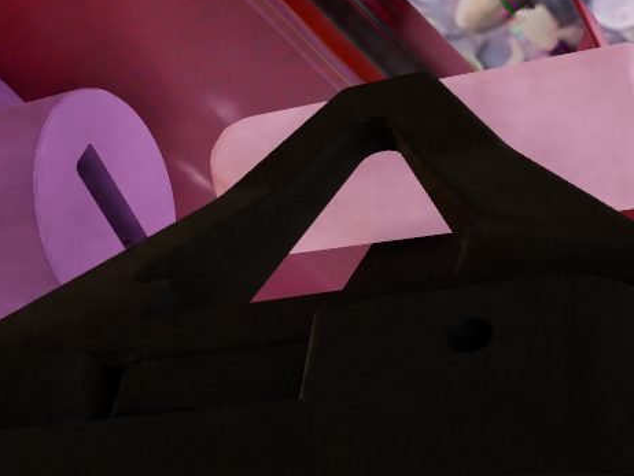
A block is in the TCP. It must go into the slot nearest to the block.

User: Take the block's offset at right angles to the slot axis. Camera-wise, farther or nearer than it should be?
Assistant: Nearer

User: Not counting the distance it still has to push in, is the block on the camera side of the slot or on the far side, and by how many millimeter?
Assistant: On the camera side, 7.7 mm.

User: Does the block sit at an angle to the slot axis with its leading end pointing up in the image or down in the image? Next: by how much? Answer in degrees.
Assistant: 1° up

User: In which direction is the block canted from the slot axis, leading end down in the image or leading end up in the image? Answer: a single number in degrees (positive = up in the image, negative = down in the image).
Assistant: 1

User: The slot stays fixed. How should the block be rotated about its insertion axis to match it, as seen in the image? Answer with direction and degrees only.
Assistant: counterclockwise 7 degrees

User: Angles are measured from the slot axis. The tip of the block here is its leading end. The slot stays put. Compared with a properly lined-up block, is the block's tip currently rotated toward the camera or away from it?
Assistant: The tip is rotated 4° toward the camera.

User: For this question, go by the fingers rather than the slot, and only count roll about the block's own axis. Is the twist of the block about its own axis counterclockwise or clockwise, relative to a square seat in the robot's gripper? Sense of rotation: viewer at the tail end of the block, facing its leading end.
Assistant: Clockwise

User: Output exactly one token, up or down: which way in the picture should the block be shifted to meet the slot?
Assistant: up

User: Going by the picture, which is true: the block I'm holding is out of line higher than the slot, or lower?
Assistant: lower
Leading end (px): [222, 194]
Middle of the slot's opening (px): [113, 204]
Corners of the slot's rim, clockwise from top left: [90, 141], [149, 239], [135, 266], [74, 167]
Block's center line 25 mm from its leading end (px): [365, 171]
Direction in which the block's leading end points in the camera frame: [-0.89, 0.16, 0.44]
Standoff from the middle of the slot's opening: 27.3 mm
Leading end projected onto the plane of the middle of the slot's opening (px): [91, 218]
